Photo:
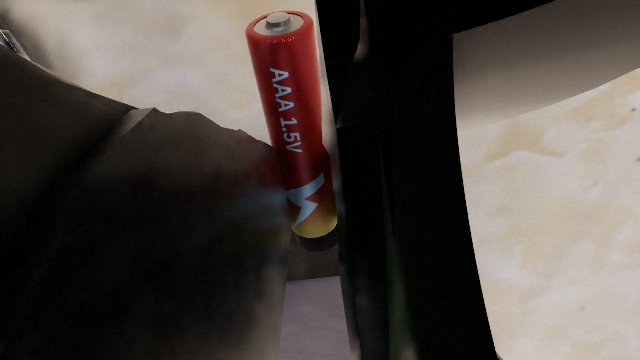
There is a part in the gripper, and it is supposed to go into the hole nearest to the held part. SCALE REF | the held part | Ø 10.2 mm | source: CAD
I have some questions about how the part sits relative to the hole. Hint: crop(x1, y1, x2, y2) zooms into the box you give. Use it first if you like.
crop(180, 110, 410, 340)
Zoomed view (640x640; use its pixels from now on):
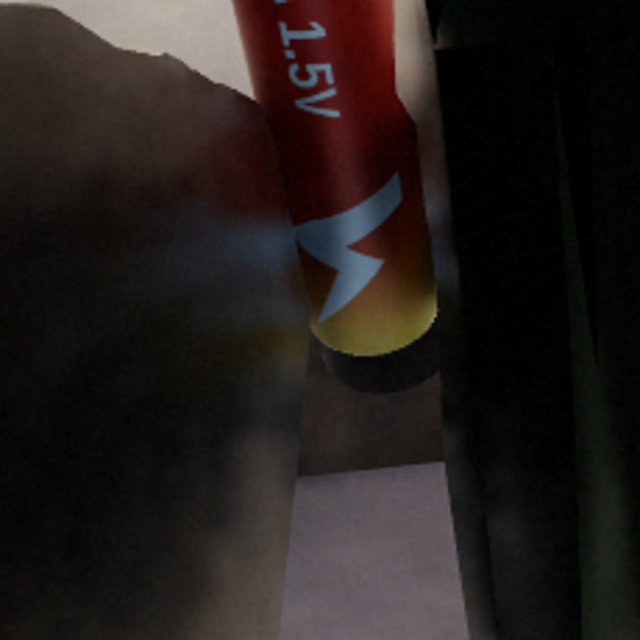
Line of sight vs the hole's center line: 38.0°
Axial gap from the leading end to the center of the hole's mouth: 6 mm
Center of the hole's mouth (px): x=390, y=332
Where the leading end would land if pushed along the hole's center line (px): x=390, y=350

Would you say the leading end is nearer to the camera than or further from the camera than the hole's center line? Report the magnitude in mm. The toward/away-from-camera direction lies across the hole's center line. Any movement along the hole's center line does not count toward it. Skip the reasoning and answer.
Nearer, 2 mm

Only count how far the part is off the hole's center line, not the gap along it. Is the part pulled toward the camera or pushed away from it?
pulled
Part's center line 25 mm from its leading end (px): x=325, y=42
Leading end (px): x=373, y=308

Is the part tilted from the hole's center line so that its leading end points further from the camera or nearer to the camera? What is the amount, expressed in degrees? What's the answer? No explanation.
Nearer, 1.9°

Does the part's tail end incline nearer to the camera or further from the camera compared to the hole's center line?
Further
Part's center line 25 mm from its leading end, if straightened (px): x=273, y=68
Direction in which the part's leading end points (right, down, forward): [0.11, 0.72, 0.68]

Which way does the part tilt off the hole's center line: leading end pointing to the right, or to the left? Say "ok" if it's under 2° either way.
Left

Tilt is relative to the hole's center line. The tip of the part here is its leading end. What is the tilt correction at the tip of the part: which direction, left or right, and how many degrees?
Right, 8.3°
